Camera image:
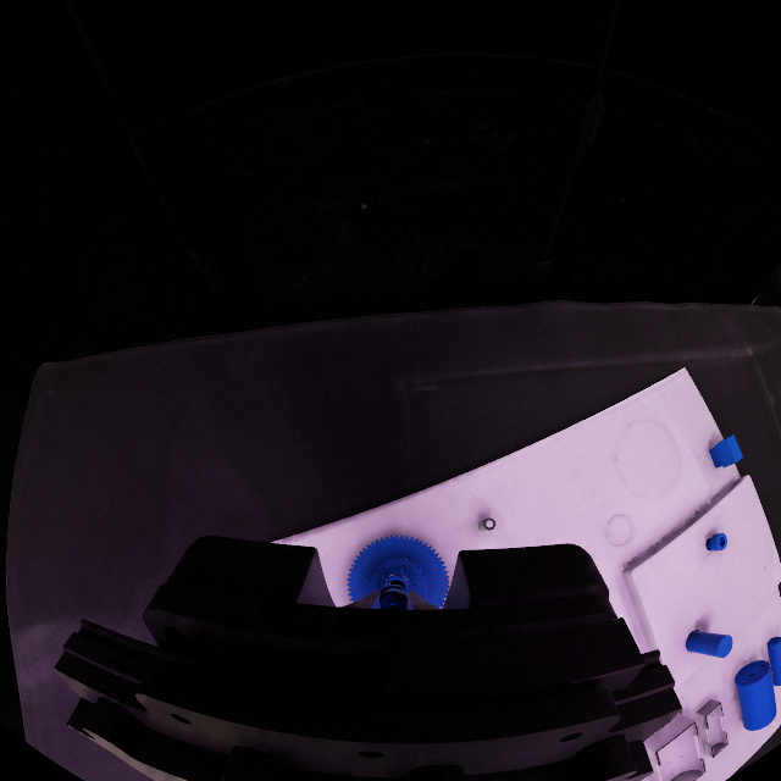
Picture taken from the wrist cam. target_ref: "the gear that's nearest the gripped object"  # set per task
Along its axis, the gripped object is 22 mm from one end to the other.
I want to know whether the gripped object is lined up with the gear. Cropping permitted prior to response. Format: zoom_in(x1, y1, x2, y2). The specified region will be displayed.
zoom_in(340, 530, 470, 660)
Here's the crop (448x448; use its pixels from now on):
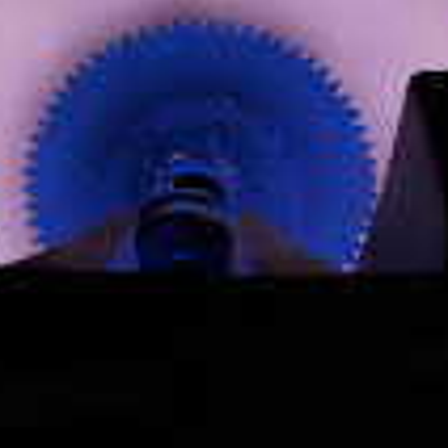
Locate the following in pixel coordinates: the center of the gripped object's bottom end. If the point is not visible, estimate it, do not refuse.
[184, 240]
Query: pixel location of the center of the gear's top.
[192, 203]
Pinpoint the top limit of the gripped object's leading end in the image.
[184, 187]
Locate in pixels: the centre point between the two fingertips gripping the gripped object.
[178, 238]
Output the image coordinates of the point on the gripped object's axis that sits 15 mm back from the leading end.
[182, 263]
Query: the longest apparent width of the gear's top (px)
101
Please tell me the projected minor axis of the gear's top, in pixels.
95
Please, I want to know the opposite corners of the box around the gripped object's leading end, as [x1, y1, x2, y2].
[127, 187, 241, 292]
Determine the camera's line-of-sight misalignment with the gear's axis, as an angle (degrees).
5
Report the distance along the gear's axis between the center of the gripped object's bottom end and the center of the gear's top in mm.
Can't tell exactly from nearly end-on: probably 18 to 40 mm. A look from the side would settle it.
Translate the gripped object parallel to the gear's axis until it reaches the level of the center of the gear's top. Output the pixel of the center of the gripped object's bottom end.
[190, 216]
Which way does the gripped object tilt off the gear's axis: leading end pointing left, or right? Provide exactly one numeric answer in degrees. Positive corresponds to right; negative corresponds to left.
-1
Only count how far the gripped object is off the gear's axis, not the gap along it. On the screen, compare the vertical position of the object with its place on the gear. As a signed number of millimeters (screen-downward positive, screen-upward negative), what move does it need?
-2 mm
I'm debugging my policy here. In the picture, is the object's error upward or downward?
Downward
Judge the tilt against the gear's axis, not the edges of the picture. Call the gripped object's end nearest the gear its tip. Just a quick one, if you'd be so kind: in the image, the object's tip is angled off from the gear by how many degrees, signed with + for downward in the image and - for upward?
-4°
